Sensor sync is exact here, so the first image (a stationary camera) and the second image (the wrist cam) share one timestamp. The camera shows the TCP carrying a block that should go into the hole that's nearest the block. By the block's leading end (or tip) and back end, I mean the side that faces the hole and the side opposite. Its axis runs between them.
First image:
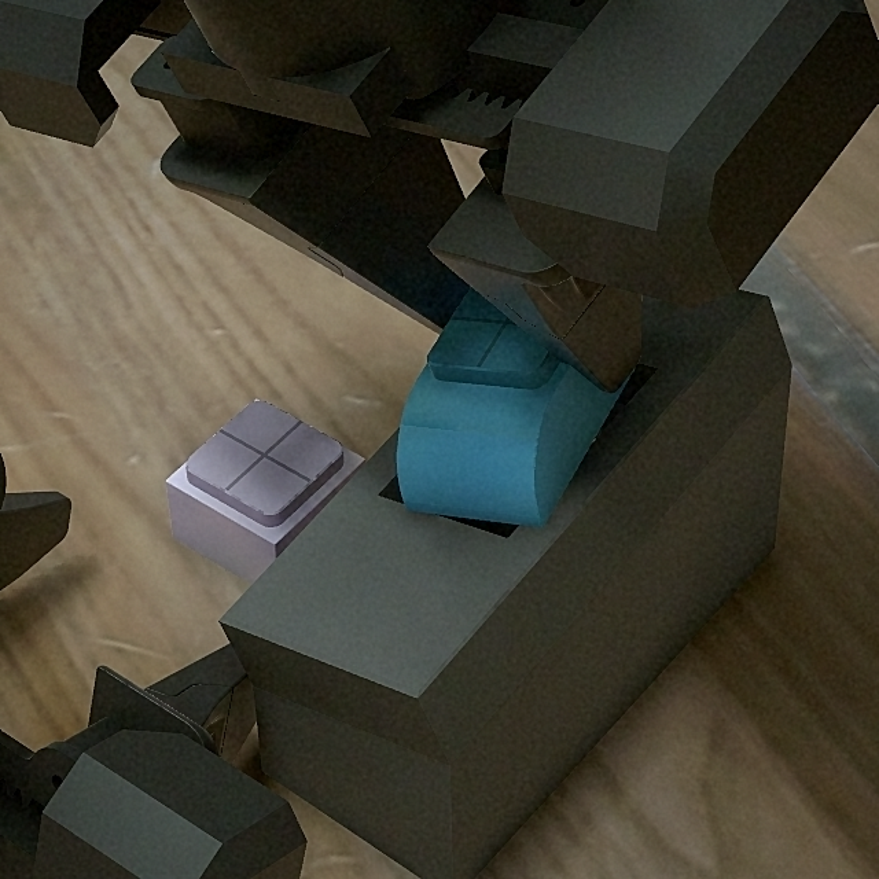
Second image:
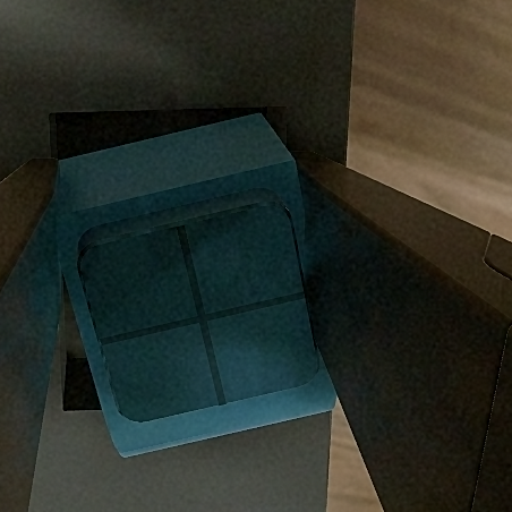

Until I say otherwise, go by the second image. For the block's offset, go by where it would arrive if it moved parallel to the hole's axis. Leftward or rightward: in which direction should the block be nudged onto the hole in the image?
Leftward
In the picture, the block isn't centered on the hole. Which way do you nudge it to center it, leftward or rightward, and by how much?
Leftward, 2.8 mm
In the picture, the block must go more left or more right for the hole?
More left
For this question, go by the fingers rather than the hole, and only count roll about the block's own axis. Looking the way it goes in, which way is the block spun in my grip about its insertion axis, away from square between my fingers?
Counterclockwise
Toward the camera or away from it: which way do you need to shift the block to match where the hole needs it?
Toward
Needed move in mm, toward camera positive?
1.7 mm
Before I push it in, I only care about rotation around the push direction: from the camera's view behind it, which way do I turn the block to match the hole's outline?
Clockwise
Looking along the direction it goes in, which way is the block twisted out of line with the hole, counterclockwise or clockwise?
It's twisted 12.1° counterclockwise out of line.
